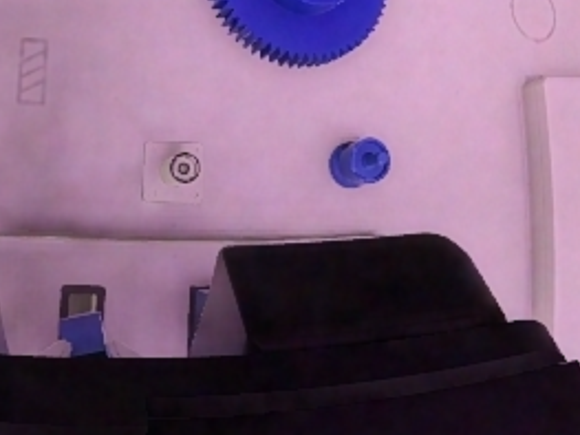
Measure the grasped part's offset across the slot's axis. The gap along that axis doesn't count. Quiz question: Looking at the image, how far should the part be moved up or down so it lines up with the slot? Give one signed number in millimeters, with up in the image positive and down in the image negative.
+3 mm
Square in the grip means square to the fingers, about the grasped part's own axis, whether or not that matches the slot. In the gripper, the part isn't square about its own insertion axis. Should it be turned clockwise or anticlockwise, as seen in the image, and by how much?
clockwise, 13.2°
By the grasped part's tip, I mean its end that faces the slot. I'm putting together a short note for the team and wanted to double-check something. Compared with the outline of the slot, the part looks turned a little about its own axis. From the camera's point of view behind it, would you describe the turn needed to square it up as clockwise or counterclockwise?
Clockwise
